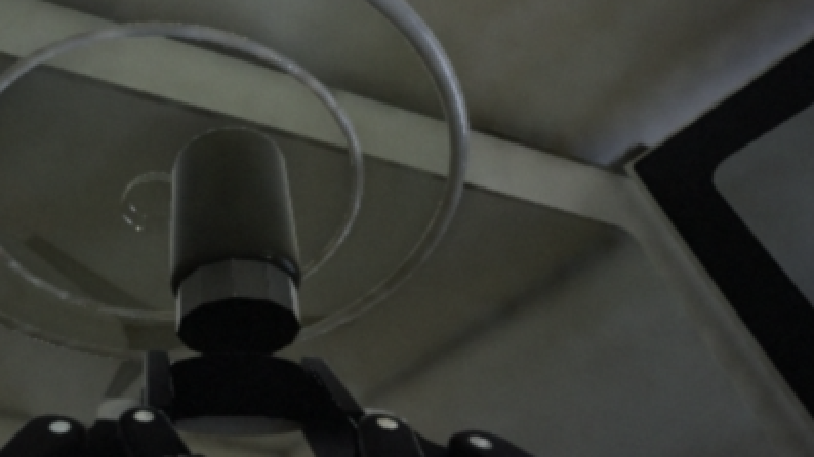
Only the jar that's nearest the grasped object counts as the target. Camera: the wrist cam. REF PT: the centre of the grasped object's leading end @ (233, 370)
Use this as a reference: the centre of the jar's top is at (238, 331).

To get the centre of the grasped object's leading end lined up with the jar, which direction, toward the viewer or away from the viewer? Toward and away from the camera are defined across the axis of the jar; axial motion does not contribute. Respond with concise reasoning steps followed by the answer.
Leading end at (233, 370), jar at (238, 331)
Gap along the axis ≈ 7.9 mm
Pushed straight on, it lands at (232, 347)
Its miss has a component of 16.0 px away from the viewer
Scale that way ≈ 1.61 px/mm
Offset = 16.0 / 1.61 = 9.9 mm
Answer: Toward

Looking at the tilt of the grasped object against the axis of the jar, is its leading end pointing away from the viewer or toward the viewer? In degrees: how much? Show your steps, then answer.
If it were straight, the grasped object would be seen about 63° from end-on
It's seen about 76° from end-on
Its rear end leans 76 - 63 = 13° away from the viewer, so its leading end points toward the viewer
Answer: Toward, 13°
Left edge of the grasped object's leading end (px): (164, 370)
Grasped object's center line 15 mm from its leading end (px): (235, 419)
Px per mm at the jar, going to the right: 3.3
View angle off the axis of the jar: 59°
